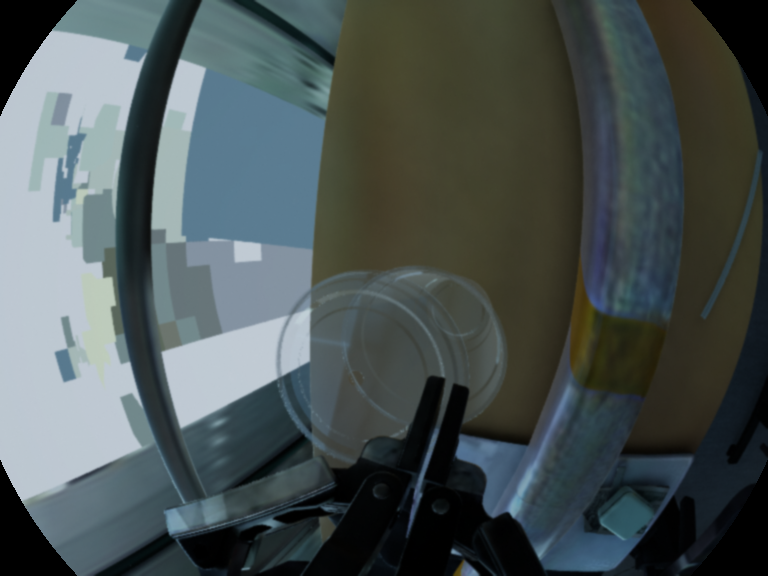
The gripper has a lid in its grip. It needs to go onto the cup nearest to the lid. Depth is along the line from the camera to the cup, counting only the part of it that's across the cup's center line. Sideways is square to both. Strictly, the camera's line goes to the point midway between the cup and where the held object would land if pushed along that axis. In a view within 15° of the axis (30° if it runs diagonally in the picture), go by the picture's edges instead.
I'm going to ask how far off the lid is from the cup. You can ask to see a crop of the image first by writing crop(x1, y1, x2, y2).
crop(240, 146, 670, 576)
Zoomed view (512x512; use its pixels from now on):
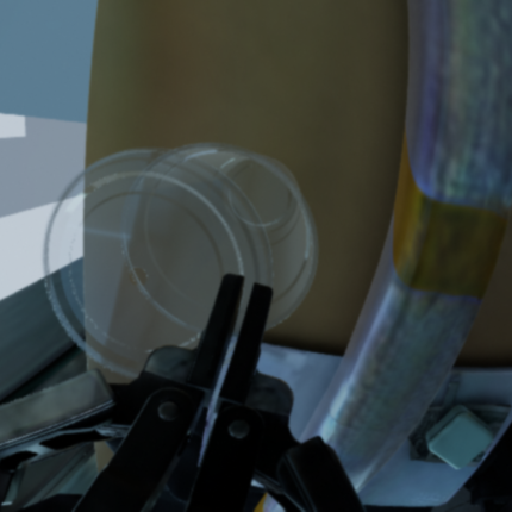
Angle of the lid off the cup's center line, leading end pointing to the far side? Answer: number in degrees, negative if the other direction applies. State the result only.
+13
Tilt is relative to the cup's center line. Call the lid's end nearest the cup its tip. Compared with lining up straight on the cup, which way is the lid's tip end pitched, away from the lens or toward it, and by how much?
Away from the lens, 13°
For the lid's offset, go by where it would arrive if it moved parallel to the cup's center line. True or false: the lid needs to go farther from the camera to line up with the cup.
False
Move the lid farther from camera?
No
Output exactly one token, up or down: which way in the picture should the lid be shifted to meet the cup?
down
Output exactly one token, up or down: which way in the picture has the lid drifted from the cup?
up
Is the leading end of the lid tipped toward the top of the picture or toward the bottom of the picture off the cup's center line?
Down
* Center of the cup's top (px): (210, 249)
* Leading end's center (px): (146, 272)
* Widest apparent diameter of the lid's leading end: 239 px
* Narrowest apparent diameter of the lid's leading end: 218 px
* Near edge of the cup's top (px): (287, 176)
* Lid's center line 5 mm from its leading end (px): (140, 275)
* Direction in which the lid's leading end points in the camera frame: [0.32, 0.05, 0.95]
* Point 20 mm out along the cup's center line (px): (192, 268)
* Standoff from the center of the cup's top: 25.5 mm
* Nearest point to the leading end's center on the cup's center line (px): (186, 274)
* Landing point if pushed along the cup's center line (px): (174, 249)
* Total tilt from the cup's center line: 13°
